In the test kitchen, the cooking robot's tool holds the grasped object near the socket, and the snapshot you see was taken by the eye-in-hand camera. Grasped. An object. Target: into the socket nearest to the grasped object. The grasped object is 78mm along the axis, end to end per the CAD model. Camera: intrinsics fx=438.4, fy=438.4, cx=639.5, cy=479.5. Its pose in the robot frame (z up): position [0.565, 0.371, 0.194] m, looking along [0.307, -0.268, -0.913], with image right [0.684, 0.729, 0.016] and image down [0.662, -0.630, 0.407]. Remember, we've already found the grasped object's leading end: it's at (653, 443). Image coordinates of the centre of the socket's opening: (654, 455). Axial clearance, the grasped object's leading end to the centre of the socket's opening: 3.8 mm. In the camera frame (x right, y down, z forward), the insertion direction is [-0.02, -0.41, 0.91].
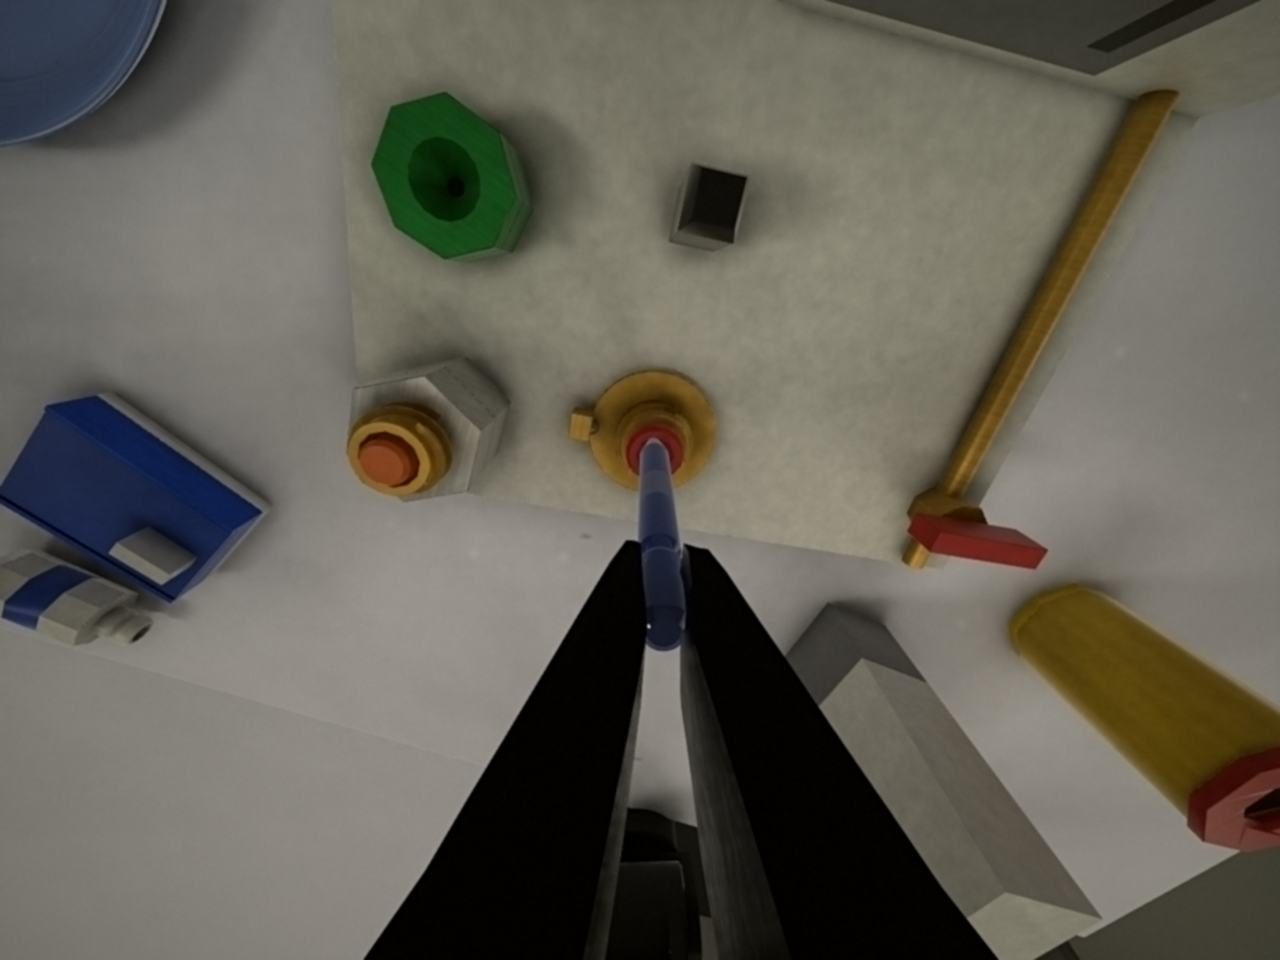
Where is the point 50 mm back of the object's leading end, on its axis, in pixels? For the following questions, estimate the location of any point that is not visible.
(658, 529)
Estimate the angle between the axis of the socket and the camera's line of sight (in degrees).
21°
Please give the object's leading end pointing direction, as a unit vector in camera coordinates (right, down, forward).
[0.01, -0.41, 0.91]
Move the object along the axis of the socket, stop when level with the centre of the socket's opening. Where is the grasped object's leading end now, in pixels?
(653, 438)
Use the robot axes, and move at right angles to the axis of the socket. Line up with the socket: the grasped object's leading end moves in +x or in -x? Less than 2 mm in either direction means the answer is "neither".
+x
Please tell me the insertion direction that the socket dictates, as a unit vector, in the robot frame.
[0.00, 0.00, -1.00]
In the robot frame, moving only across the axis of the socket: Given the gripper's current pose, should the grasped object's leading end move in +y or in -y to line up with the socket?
-y
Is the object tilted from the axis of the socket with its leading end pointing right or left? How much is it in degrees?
Right, 2°
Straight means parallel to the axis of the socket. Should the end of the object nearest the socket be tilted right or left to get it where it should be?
left
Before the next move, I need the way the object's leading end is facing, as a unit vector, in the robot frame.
[0.02, 0.02, -1.00]
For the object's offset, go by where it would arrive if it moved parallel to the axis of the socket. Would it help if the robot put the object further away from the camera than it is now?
Yes
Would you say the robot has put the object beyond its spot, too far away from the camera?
No
